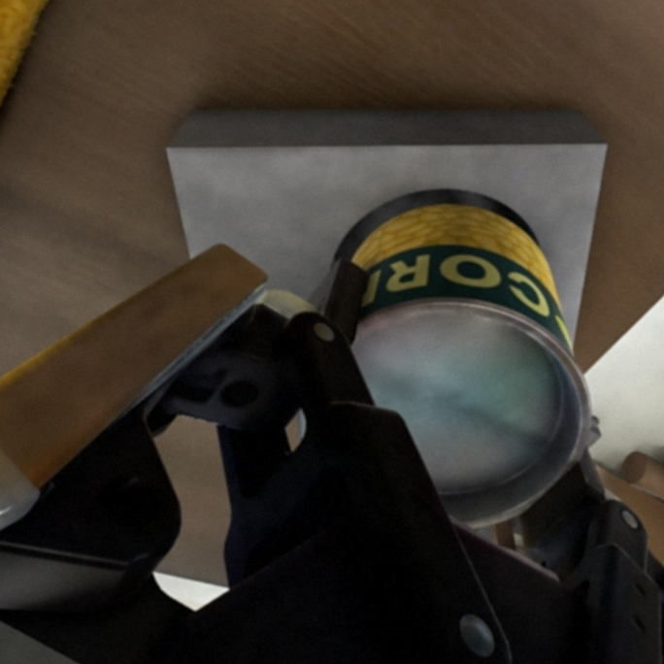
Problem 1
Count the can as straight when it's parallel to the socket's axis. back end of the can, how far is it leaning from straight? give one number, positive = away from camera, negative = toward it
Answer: -7.9°
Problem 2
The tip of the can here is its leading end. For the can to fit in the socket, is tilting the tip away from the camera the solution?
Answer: No
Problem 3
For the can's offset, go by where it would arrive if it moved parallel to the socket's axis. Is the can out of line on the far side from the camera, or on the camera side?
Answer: On the far side from the camera, 1.3 mm.
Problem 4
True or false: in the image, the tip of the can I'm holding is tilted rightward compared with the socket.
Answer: True
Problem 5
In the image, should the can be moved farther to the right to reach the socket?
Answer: No
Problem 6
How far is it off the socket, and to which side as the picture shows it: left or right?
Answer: 2.3 mm to the right
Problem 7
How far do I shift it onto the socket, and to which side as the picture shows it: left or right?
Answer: 2.3 mm to the left
